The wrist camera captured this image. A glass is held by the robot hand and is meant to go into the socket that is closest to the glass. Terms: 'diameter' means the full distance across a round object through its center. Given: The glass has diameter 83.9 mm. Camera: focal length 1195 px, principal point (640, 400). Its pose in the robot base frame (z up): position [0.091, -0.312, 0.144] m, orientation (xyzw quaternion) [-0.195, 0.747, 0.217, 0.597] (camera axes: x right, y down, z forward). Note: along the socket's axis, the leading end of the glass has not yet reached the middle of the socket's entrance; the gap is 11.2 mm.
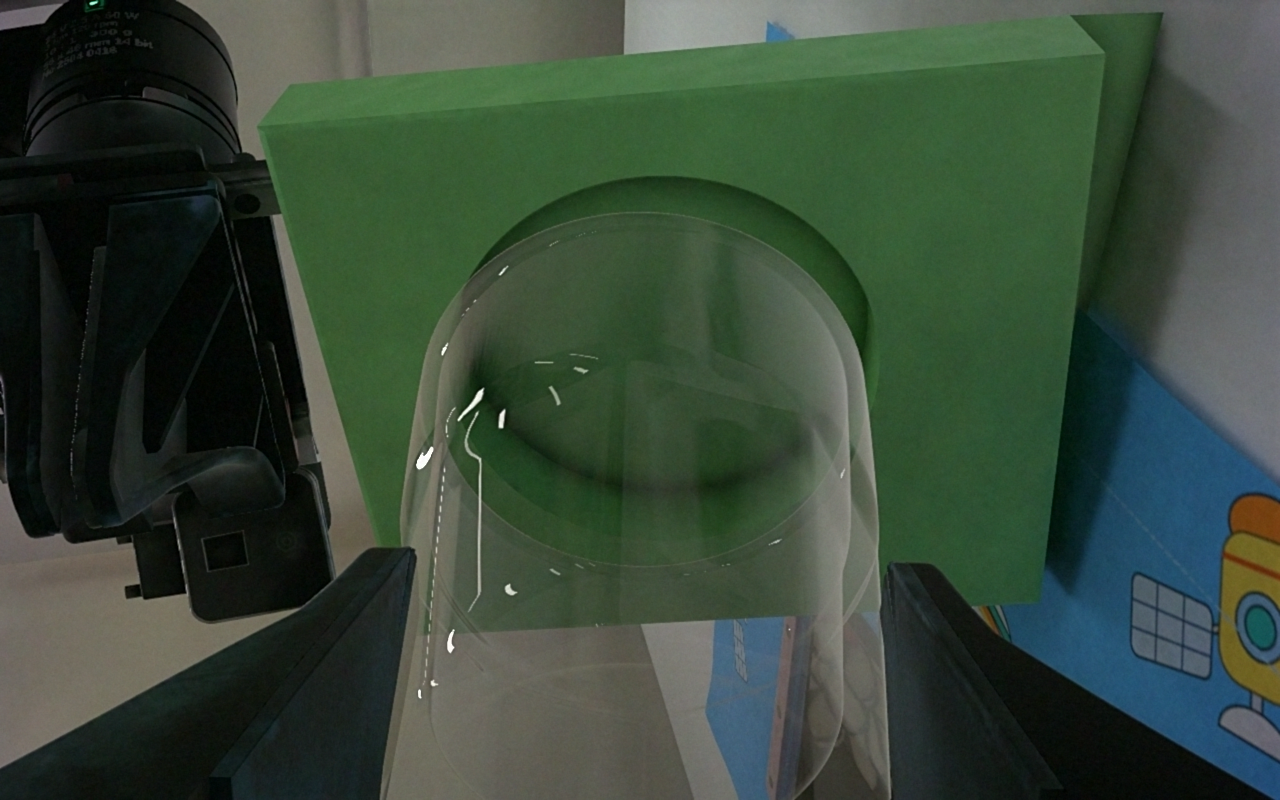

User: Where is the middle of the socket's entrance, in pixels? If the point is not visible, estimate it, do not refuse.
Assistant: (662, 376)

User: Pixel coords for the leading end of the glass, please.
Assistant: (642, 410)

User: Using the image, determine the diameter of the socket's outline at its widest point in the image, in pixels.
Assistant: 432 px

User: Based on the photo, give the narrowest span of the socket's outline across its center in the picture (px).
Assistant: 362 px

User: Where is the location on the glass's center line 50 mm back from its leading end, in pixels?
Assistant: (637, 592)

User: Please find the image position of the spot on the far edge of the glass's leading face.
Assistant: (638, 574)

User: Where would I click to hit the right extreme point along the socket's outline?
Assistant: (877, 383)

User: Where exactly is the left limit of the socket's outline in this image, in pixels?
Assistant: (448, 370)

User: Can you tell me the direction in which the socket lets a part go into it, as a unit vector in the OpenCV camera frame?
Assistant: [0.03, -0.56, 0.83]

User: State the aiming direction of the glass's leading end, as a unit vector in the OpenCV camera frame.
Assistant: [0.02, -0.56, 0.83]

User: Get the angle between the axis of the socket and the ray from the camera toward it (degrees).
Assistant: 33°

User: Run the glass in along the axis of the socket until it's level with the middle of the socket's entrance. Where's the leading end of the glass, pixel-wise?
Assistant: (643, 378)

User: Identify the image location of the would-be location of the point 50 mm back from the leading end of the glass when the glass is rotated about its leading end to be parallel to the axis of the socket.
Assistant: (634, 590)

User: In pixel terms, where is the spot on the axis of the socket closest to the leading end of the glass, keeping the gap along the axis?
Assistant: (662, 408)

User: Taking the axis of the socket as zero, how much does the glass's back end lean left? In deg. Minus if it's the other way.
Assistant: 0

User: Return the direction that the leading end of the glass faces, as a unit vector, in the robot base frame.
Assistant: [0.97, -0.01, -0.23]

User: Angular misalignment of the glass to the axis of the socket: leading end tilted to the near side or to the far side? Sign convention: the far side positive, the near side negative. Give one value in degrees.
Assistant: 0

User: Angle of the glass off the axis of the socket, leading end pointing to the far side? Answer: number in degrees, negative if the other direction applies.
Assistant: 0

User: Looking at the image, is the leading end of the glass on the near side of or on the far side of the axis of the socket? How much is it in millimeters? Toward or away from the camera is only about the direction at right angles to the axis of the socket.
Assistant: Far side, 0.6 mm

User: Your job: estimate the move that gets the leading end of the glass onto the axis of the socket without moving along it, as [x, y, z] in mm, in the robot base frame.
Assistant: [-0.9, -0.6, -3.6]
